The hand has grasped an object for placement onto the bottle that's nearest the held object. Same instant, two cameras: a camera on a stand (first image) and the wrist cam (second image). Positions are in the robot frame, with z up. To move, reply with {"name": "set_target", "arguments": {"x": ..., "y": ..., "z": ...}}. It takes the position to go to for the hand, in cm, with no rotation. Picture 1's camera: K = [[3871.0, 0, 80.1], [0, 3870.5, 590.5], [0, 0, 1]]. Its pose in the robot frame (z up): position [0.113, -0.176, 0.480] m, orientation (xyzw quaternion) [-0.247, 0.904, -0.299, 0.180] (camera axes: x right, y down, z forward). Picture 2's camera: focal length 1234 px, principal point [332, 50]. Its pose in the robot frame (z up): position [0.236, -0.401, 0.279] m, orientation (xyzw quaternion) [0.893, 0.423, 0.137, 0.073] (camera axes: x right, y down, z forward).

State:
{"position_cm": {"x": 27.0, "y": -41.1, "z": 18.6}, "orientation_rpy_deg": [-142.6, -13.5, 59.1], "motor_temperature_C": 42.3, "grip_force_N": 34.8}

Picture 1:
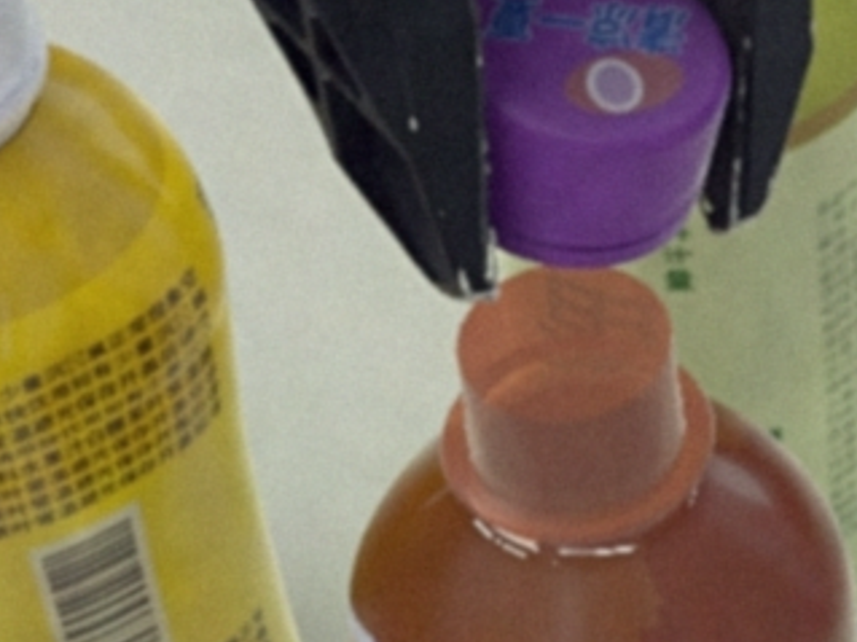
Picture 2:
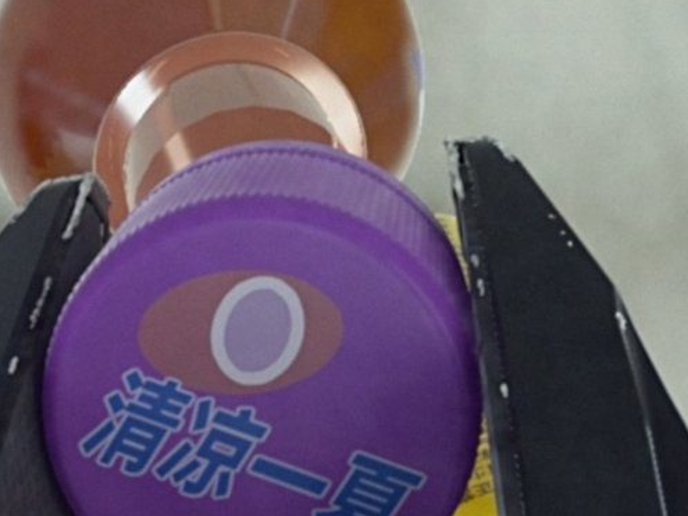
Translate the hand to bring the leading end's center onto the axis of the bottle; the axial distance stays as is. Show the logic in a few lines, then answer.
Now at {"x": 27.0, "y": -41.1, "z": 18.6}
Move by {"x": 0.3, "y": -0.1, "z": 0.0}
x: 27.0 + 0.3 = 27.3
y: -41.1 - 0.1 = -41.2
z: 18.6 + 0.0 = 18.6
Answer: {"name": "set_target", "arguments": {"x": 27.3, "y": -41.2, "z": 18.6}}
